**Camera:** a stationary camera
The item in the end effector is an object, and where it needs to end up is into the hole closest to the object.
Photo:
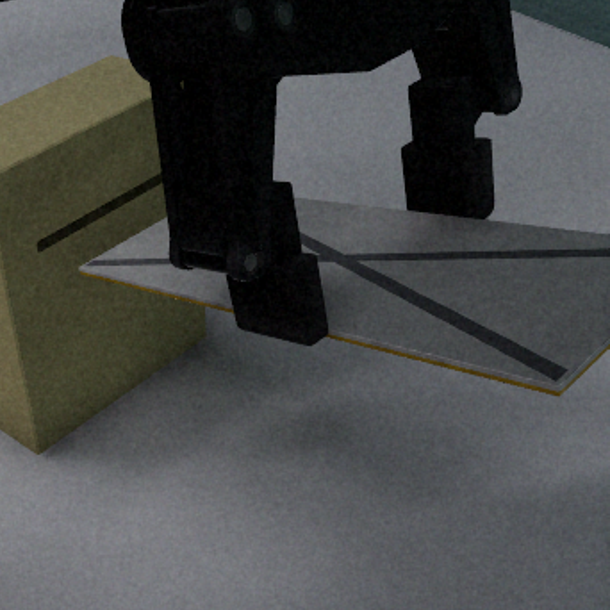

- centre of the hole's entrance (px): (109, 207)
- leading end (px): (151, 229)
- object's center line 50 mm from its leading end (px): (293, 254)
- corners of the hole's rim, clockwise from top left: (36, 242), (174, 165), (174, 175), (38, 253)
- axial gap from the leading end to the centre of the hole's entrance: 17 mm
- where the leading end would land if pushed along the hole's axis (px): (109, 213)
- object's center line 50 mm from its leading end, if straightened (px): (298, 285)

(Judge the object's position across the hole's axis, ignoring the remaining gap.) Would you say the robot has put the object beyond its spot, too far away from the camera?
Yes

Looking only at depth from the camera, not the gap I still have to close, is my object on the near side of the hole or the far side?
It's on the far side.

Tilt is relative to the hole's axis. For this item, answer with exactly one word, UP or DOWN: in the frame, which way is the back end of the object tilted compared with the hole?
UP

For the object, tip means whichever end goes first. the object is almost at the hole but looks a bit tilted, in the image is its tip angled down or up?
its tip is angled down.

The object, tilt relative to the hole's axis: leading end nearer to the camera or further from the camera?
further

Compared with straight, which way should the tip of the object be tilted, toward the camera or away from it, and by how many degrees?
Toward the camera, 7.5°

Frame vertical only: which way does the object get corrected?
Toward the top
